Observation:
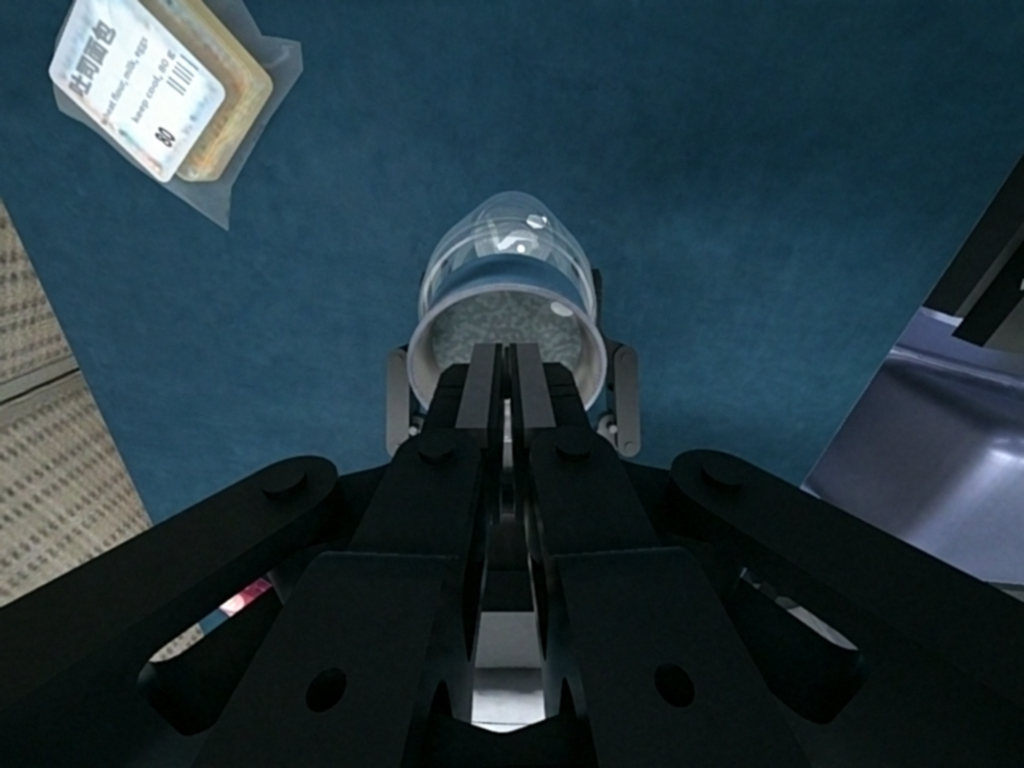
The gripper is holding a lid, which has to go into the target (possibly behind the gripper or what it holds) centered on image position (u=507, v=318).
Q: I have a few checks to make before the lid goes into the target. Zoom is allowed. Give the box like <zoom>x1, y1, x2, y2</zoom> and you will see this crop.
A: <zoom>320, 130, 650, 460</zoom>
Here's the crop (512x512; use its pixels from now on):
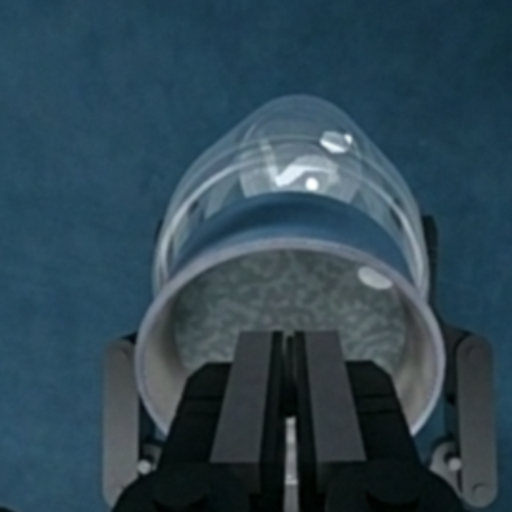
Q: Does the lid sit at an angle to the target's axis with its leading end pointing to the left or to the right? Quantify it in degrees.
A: 2° left
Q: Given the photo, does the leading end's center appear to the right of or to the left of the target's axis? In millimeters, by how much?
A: 0.2 mm right
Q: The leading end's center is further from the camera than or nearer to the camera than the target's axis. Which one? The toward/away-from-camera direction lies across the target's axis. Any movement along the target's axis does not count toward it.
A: nearer
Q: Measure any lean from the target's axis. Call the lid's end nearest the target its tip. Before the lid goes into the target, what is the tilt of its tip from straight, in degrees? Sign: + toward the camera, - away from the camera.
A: +11°
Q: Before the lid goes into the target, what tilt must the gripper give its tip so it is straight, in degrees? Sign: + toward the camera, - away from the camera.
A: -11°
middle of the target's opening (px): (290, 293)
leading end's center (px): (290, 311)
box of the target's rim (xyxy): [168, 164, 413, 398]
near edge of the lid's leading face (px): (299, 190)
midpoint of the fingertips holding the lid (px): (290, 405)
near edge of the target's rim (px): (298, 163)
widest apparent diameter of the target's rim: 246 px
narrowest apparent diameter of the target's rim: 231 px
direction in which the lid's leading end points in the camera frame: [-0.01, -0.65, 0.76]
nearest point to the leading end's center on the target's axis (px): (288, 324)
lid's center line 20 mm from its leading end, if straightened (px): (287, 355)
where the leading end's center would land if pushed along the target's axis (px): (292, 280)
